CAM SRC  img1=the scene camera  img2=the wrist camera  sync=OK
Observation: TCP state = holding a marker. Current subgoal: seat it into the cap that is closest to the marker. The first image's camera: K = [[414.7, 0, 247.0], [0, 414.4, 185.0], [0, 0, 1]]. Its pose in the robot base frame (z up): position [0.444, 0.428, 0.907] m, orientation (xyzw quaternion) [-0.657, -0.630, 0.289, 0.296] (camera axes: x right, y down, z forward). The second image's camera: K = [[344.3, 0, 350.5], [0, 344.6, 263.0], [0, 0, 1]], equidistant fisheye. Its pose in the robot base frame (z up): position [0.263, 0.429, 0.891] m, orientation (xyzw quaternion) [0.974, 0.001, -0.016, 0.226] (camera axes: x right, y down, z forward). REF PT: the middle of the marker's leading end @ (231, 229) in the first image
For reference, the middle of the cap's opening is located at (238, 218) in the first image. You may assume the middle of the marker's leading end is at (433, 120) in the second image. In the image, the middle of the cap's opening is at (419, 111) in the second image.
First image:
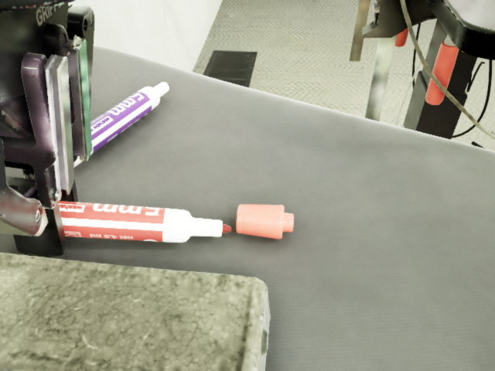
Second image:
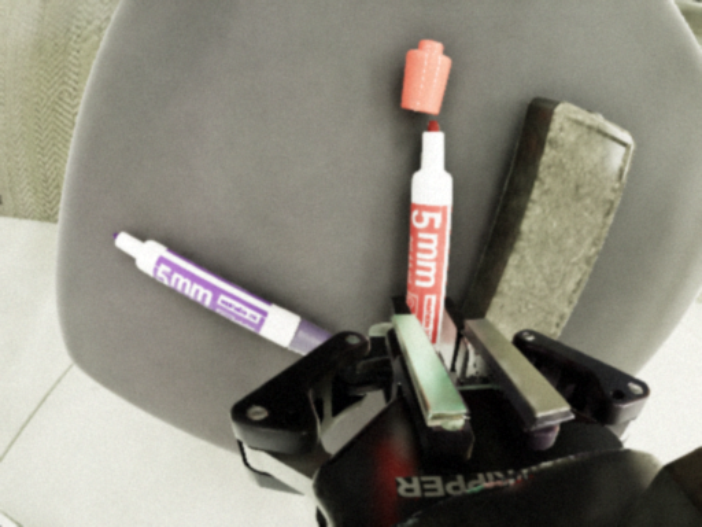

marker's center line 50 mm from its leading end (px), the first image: (135, 223)
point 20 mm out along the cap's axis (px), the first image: (201, 215)
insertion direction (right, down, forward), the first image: [0.99, 0.07, -0.09]
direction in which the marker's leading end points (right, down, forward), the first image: [0.99, 0.07, 0.12]
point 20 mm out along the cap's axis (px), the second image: (410, 157)
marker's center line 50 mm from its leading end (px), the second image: (430, 236)
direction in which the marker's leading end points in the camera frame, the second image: [-0.01, -0.95, -0.31]
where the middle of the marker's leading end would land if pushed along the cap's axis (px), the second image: (434, 114)
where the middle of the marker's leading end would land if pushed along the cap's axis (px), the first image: (236, 229)
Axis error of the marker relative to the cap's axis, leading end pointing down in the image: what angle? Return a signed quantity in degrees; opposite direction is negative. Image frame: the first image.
-1
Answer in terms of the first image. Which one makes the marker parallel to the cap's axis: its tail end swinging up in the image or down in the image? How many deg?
up, 1 degree
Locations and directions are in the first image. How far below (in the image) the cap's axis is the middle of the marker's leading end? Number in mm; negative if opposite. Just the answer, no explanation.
6
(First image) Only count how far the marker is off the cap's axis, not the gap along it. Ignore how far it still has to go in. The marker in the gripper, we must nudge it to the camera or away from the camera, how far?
Away from the camera, 3 mm.
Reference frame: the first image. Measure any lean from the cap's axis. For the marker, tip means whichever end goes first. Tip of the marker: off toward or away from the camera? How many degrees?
Away, 12°
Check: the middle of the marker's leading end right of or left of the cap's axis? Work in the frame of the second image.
right
